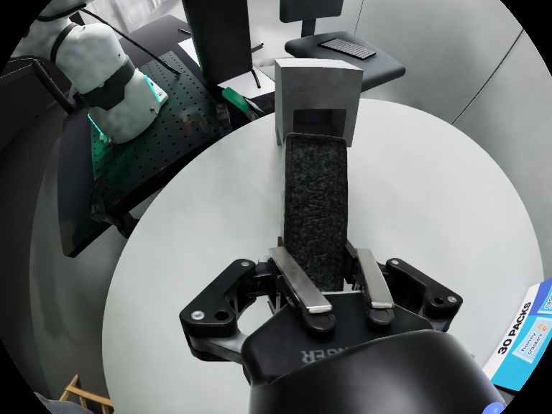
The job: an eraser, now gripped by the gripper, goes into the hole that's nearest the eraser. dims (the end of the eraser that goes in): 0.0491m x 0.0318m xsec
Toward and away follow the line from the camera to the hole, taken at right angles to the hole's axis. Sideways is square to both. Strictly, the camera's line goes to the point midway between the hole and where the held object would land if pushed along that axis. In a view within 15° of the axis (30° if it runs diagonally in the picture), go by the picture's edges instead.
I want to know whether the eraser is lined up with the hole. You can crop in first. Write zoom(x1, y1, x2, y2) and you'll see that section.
zoom(220, 10, 520, 310)
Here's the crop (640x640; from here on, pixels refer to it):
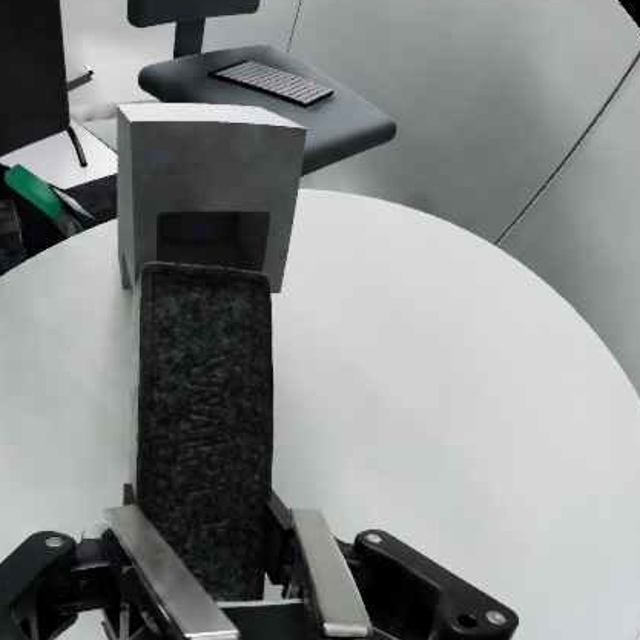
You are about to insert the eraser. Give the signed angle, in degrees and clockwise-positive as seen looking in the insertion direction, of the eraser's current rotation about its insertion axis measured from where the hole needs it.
+5°
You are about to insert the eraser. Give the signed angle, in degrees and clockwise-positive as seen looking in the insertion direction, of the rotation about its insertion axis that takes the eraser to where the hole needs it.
-5°
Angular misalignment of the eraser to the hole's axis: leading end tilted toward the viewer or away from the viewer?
Toward
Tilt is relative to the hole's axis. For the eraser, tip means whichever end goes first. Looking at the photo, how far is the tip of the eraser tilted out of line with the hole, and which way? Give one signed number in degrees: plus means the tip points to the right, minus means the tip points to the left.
25°
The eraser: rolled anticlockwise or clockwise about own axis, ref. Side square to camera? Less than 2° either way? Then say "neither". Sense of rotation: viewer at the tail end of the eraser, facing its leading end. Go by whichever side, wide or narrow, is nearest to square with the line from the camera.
Clockwise
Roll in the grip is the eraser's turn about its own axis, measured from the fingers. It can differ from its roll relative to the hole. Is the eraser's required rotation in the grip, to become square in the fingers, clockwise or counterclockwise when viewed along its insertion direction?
Counterclockwise
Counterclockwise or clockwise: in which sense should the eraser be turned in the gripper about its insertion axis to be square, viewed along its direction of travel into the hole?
Counterclockwise
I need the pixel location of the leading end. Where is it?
(198, 278)
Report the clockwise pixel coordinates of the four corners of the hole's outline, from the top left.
(156, 212), (271, 211), (261, 276), (156, 280)
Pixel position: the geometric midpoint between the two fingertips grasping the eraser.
(194, 507)
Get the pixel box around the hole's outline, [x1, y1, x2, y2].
[156, 211, 271, 280]
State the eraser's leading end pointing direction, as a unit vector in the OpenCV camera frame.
[0.02, -1.00, 0.04]
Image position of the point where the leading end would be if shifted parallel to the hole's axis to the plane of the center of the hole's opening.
(184, 251)
